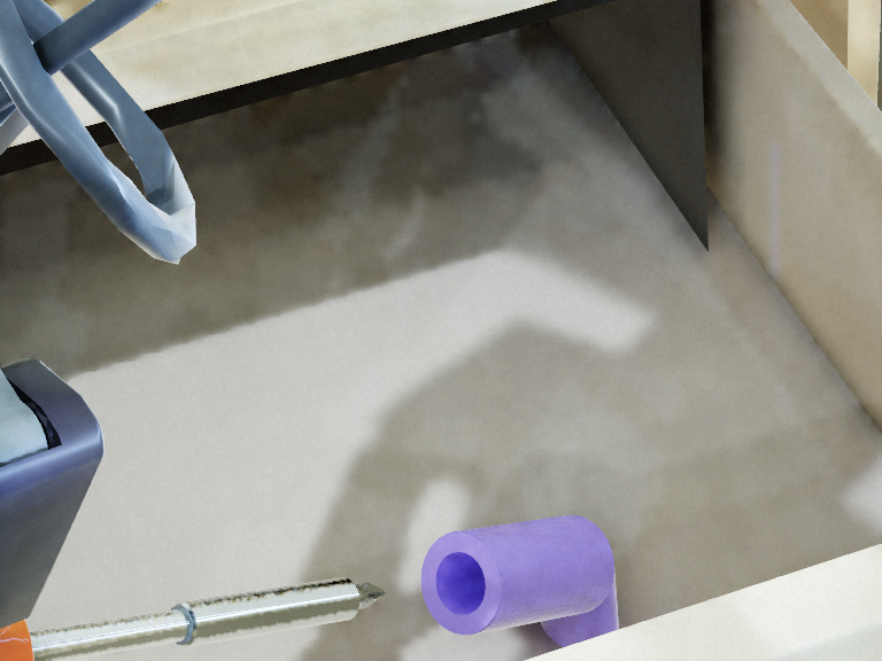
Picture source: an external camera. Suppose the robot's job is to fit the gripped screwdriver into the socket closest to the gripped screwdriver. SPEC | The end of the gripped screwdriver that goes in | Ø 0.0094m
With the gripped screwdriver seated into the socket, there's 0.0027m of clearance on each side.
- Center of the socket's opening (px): [460, 583]
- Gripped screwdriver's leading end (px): [383, 592]
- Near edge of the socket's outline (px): [484, 579]
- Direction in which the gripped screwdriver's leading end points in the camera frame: [0.71, -0.05, 0.70]
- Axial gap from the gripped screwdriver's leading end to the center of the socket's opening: 29.2 mm
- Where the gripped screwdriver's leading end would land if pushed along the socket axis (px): [465, 578]
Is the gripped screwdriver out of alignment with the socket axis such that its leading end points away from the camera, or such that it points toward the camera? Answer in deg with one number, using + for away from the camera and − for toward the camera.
-7
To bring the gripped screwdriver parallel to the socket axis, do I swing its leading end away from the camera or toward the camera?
Away
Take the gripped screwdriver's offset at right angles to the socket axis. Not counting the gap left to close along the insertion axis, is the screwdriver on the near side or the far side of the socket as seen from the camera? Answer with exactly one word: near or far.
near
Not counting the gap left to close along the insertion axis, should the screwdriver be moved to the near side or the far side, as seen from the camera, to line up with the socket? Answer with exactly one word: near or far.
far
